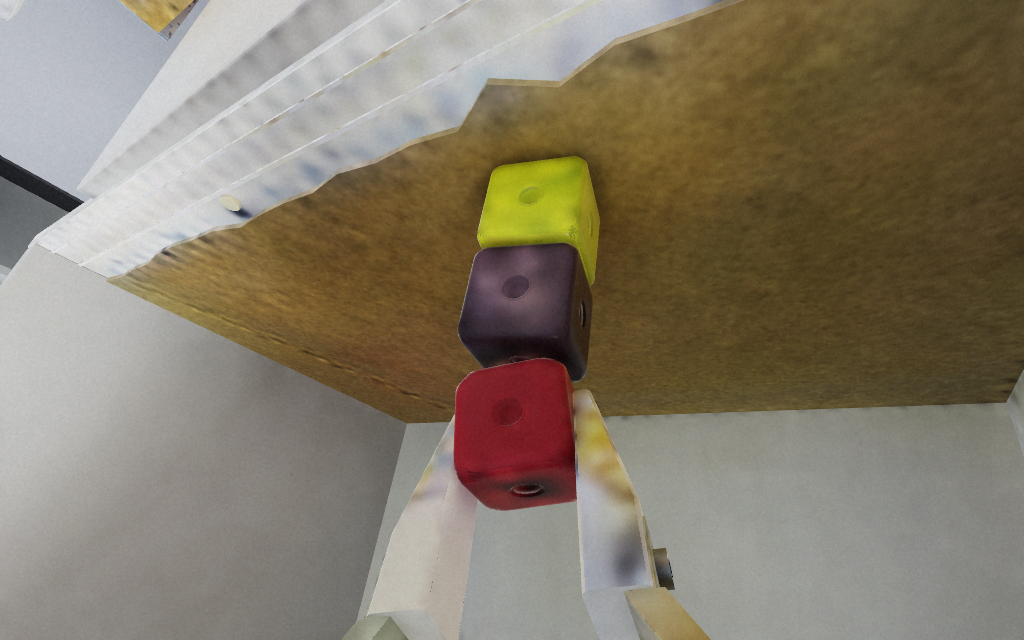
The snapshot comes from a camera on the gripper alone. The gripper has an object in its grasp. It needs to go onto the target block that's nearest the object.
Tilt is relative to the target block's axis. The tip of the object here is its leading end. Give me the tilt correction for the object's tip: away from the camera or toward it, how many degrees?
Toward the camera, 11°
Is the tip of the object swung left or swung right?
It's swung left.
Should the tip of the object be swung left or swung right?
It should be swung right.
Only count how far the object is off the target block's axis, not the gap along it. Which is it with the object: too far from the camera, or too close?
Too far from the camera, 2 mm.
